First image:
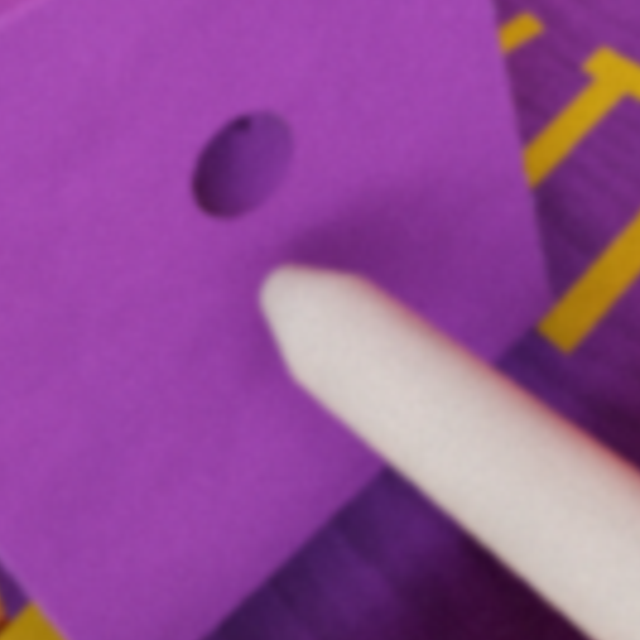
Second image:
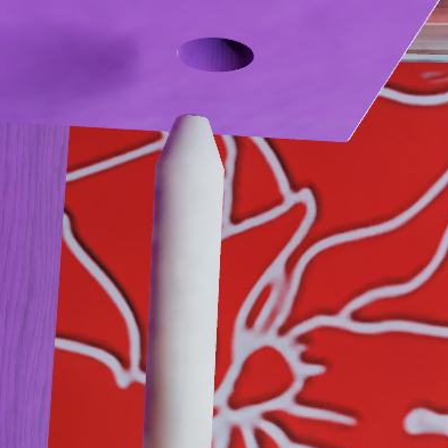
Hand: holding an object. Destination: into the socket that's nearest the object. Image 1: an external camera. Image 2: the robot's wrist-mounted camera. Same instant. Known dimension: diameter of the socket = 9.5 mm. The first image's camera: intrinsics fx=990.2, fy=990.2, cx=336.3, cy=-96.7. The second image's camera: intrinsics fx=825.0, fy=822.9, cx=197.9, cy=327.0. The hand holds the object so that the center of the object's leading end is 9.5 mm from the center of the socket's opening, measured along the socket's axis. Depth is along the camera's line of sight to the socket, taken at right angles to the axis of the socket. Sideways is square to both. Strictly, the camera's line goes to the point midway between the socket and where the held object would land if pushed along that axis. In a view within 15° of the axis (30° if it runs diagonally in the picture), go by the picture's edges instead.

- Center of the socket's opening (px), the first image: [244, 165]
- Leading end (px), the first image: [278, 286]
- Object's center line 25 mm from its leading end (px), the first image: [568, 514]
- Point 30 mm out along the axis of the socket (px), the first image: [516, 423]
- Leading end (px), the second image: [192, 117]
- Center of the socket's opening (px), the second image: [215, 55]
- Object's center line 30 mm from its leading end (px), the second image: [180, 374]
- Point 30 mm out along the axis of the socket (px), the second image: [203, 296]
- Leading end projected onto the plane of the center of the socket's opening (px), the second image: [196, 39]
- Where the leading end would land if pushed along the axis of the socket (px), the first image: [213, 216]

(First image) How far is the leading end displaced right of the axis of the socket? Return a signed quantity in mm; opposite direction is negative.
-5

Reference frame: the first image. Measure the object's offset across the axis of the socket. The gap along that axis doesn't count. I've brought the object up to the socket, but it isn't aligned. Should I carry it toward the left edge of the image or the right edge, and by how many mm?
The right edge, 5 mm

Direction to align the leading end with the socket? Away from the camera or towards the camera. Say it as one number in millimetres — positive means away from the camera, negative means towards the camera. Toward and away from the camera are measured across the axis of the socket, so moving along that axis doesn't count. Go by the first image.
-1

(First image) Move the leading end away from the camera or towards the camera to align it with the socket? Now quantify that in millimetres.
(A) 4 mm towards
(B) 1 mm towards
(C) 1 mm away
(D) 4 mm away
B

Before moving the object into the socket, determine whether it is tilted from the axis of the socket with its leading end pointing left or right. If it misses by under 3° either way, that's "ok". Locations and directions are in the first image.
Left

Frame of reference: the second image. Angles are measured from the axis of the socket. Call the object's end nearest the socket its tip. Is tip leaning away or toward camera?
toward

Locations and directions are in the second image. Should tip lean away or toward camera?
away
